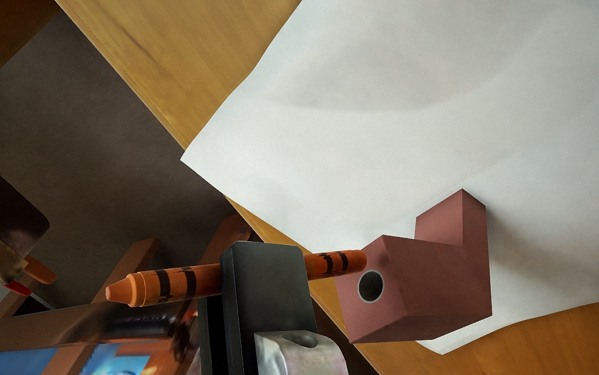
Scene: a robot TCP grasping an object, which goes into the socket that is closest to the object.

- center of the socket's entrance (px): (370, 286)
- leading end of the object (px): (358, 260)
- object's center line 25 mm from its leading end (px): (300, 268)
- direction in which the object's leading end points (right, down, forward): [0.78, 0.01, 0.62]
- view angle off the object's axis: 45°
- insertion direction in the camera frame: [0.82, 0.16, 0.55]
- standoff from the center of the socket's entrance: 1.1 cm
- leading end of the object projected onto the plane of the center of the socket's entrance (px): (380, 263)
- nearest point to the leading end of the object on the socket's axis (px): (347, 285)
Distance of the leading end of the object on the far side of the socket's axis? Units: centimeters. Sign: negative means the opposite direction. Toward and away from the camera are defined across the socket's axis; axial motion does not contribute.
-0.5
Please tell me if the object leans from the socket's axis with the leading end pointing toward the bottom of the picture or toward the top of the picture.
up
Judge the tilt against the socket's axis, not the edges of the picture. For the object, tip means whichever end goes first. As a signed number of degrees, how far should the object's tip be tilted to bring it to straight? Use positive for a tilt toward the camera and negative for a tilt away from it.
+4°
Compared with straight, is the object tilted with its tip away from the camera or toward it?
It's tilted with its tip away from the camera.
